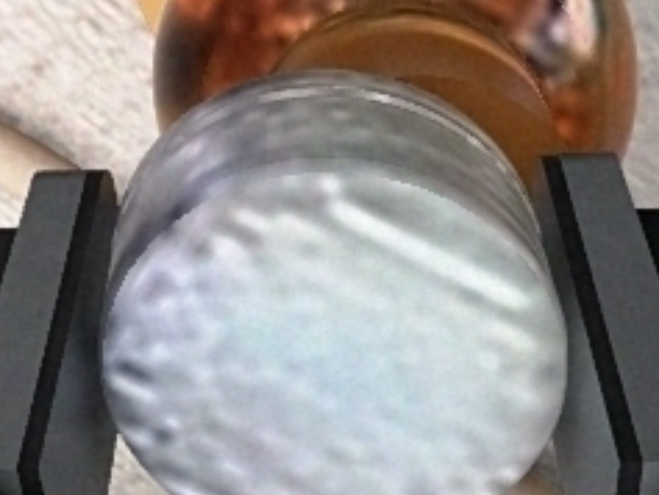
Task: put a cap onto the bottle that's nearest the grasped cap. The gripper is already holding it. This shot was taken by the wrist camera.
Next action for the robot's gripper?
Tilt the cap's tail end 4° toward the viewer, pivoting on its leading end. Move the cap 9.1 mm to the right. Then guide it straight on.
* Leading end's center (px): [324, 260]
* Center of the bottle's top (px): [416, 235]
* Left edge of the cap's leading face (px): [115, 265]
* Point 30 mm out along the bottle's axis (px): [434, 408]
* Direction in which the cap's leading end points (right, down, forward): [0.08, -0.39, 0.92]
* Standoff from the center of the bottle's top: 5.8 mm
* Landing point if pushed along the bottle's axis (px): [325, 233]
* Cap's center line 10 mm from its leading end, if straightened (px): [322, 313]
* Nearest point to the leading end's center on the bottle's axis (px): [419, 262]
